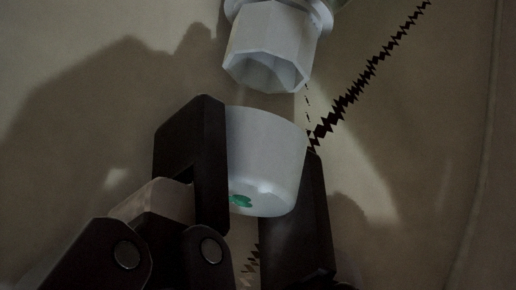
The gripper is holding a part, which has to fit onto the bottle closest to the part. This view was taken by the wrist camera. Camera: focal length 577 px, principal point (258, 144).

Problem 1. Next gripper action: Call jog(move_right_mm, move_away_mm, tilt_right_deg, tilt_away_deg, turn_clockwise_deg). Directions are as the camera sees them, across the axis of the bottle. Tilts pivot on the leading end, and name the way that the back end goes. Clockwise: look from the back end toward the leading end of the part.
jog(-0.6, -2.5, 0, 0, 0)
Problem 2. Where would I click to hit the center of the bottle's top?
(264, 72)
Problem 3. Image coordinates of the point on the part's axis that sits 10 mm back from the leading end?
(244, 166)
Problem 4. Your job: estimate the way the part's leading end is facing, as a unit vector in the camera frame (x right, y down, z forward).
[0.21, -0.90, 0.38]
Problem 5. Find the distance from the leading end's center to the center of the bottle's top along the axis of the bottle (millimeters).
17.4
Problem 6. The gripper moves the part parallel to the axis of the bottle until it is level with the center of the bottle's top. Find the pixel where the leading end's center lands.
(266, 77)
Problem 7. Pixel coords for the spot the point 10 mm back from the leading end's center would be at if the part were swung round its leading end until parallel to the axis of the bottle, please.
(245, 166)
